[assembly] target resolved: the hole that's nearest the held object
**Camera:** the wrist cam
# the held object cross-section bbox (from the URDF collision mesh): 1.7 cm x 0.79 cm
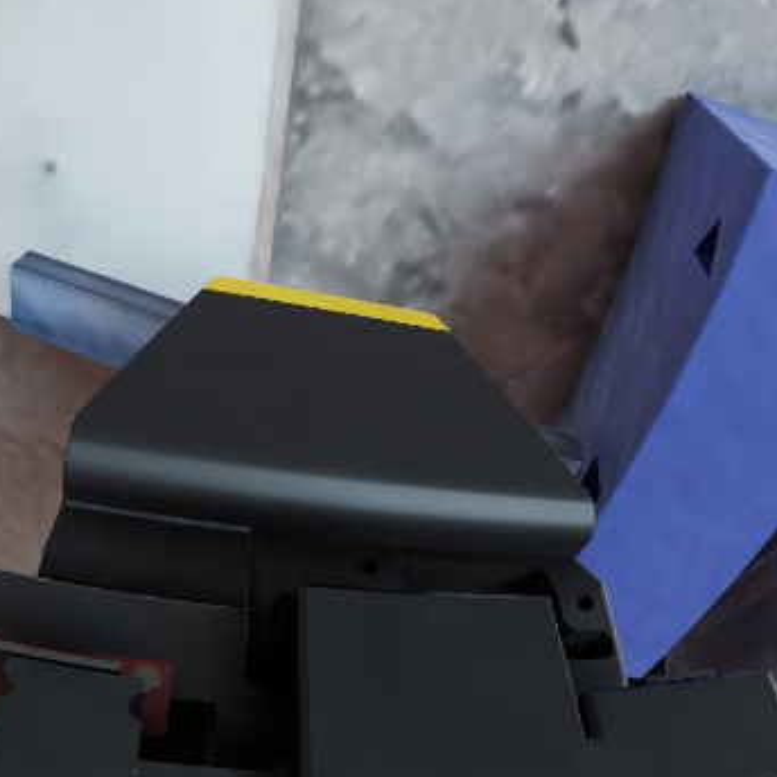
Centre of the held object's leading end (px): (563, 477)
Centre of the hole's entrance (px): (578, 508)
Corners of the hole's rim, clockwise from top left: (596, 452), (600, 495), (559, 561), (559, 519)
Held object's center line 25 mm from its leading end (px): (455, 441)
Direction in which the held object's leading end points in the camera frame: [0.94, 0.32, -0.09]
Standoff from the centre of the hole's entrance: 3.8 mm
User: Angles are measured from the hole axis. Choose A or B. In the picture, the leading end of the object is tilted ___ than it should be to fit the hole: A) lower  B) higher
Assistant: A
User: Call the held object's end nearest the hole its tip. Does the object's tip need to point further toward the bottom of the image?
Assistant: No
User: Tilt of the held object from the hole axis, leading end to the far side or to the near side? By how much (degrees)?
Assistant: Far side, 6 degrees
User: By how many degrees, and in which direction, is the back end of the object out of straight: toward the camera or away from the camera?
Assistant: 6°, toward the camera
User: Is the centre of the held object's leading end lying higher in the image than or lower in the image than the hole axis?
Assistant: Higher
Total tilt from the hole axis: 7 degrees
